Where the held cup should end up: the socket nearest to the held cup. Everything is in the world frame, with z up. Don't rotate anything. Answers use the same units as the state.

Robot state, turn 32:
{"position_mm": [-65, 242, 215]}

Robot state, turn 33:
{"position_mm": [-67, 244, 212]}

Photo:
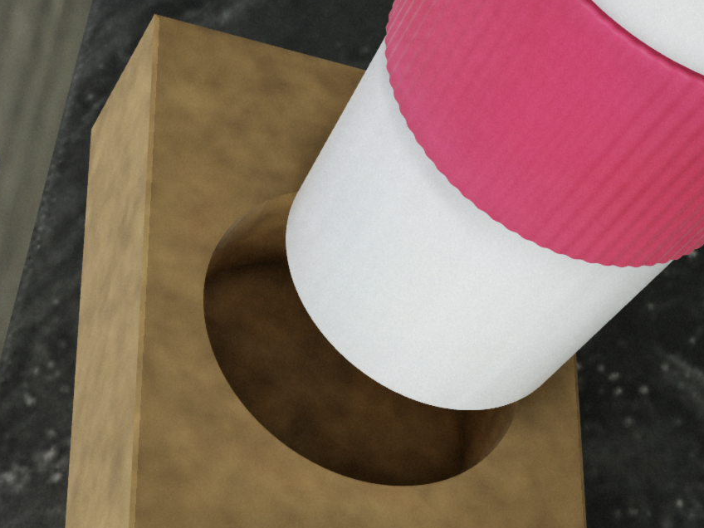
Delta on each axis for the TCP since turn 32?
[-2, 2, -3]
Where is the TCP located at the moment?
[-67, 244, 212]
